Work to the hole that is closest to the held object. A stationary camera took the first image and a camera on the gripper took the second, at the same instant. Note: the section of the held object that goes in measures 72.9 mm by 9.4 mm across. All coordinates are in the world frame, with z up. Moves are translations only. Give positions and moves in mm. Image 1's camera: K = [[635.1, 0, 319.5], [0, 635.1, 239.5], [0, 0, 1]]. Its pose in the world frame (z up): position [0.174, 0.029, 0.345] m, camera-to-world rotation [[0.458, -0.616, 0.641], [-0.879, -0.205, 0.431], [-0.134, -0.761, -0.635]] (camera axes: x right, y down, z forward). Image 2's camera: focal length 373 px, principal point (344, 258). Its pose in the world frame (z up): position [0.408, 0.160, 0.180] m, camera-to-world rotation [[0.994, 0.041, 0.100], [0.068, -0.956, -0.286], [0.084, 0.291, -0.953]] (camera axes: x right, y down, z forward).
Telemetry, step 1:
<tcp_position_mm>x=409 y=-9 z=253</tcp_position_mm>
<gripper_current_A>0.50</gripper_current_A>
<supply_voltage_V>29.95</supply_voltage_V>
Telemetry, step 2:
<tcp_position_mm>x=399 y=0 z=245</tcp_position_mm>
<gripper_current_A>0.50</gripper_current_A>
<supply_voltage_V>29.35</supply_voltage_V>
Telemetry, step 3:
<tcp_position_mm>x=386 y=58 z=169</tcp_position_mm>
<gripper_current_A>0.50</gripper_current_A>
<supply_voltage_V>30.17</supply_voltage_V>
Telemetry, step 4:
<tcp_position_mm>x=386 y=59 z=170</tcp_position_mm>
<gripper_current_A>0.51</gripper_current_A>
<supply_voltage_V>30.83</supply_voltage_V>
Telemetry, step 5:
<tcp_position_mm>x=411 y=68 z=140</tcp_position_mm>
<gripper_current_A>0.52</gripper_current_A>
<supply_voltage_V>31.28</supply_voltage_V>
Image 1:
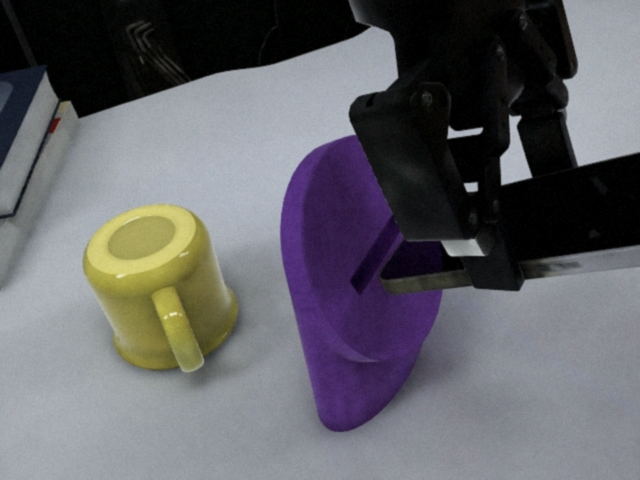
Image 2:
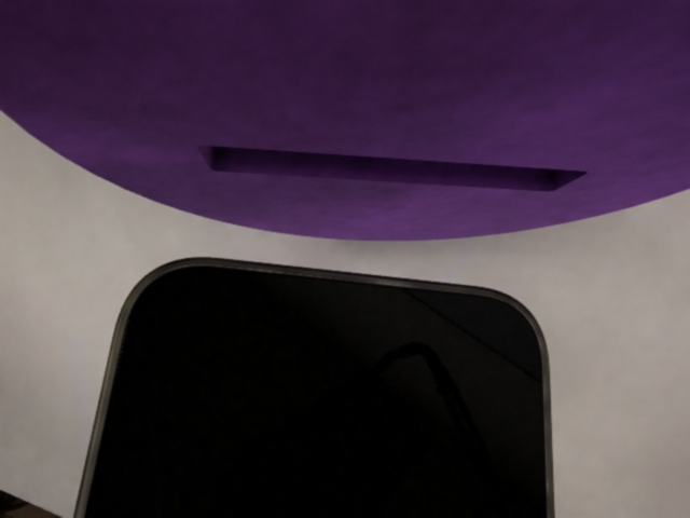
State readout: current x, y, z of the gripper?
x=411 y=68 z=140
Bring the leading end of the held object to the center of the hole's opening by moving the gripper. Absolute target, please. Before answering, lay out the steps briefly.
Now at x=411 y=68 z=140
Move by x=9 y=19 z=-12
x: 411 + 9 = 420
y: 68 + 19 = 87
z: 140 - 12 = 128
Answer: x=420 y=87 z=128
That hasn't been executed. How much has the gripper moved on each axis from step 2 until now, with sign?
x=12 y=68 z=-105
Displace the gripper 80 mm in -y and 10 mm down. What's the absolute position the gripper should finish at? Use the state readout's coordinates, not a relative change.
x=411 y=-12 z=130
